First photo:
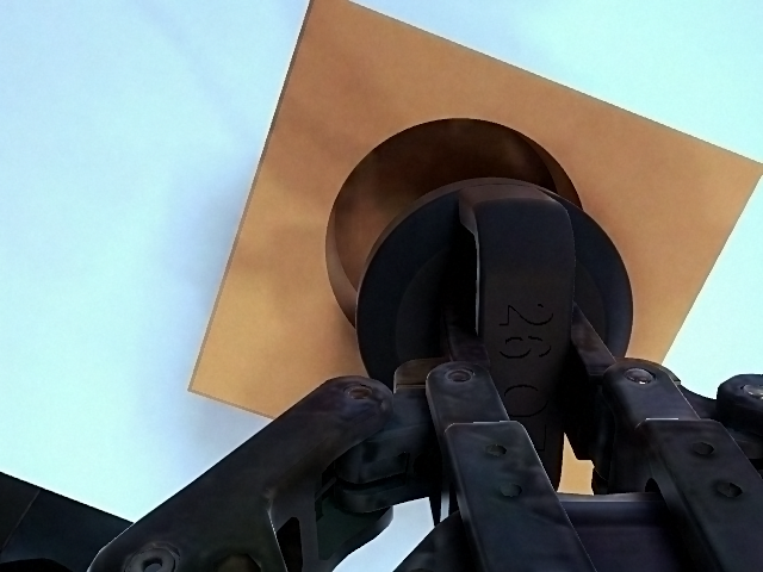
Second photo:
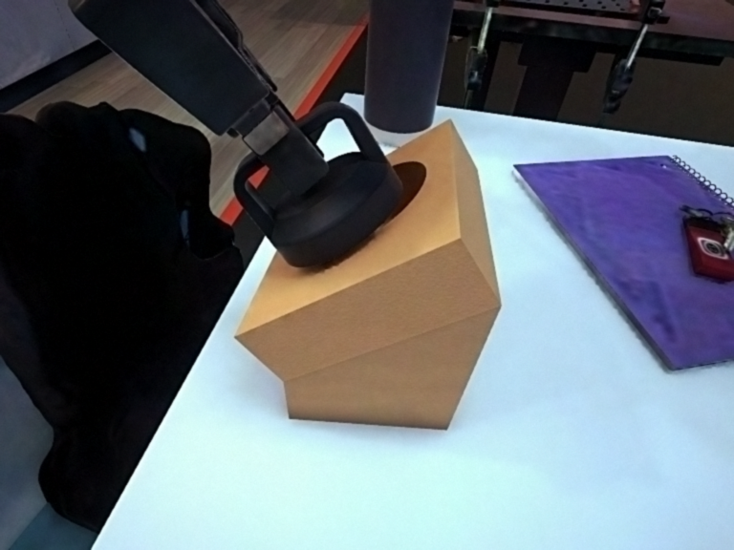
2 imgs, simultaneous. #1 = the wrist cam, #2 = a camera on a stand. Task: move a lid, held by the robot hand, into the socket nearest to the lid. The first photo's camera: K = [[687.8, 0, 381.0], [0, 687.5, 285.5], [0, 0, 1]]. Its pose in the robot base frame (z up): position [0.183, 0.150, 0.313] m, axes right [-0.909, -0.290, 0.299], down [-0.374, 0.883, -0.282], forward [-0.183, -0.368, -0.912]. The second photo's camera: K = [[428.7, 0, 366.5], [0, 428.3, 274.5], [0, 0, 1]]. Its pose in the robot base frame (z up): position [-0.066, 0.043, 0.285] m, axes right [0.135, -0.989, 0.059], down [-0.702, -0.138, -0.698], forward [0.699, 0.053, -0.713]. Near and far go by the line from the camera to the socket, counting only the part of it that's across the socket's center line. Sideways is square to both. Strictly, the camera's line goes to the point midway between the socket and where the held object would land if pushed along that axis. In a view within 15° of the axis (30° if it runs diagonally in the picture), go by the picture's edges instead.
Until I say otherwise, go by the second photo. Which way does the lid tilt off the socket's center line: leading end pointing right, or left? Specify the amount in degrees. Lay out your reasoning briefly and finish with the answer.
Leading end at (341, 219)
20 mm back along its center line: (321, 190)
If it were straight, that would be at (319, 190)
The difference has a component of 1.5 px right
At about 1.91 px/mm, that's 1.5 / 1.91 = 0.8 mm
Its back end leans asin(0.8 / 20) = 2° that way, so its leading end points left
Answer: 2° left
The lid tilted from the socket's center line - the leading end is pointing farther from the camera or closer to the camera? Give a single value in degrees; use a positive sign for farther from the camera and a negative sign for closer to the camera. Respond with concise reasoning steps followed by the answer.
Leading end at (341, 219)
20 mm back along its center line: (321, 190)
If it were straight, that would be at (319, 190)
The difference has a component of 0.2 px closer to the camera
At about 0.53 px/mm, that's 0.2 / 0.53 = 0.4 mm
Its back end leans asin(0.4 / 20) = 1° that way, so its leading end points farther from the camera
Answer: 1
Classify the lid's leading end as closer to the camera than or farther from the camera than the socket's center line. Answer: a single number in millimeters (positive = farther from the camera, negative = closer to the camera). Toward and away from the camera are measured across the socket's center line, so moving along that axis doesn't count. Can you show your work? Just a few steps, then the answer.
The second photo: leading end at (341, 219), socket at (366, 204)
The first photo: leading end at (486, 307), socket at (455, 252)
Let g be the gap along the axis, d the offset away from the second photo's camera, and s the offset to the right in the second photo
s ≈ -16.1 mm
In the second photo it looks 1.3 mm out along the axis: 0.94 g + 0.35 d + 0.01 s = 1.3
In the first photo it looks 3.0 mm across the axis (right is positive): -0.96 d + 0.28 s = 3.0
Solving: g = 4.5 mm, d = -7.8 mm
Answer: -7.8
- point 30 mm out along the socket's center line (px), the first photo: (465, 281)
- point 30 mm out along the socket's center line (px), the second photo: (335, 160)
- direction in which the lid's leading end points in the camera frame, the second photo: [0.51, 0.70, 0.49]
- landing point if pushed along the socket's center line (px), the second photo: (346, 225)
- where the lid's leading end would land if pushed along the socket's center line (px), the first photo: (484, 302)
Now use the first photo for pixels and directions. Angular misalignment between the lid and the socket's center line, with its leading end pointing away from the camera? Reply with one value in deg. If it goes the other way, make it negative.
2
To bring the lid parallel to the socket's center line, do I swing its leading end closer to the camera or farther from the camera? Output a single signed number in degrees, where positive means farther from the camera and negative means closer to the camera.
-2
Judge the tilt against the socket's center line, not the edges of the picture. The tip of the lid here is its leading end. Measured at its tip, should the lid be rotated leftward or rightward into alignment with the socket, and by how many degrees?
Rightward, 2°
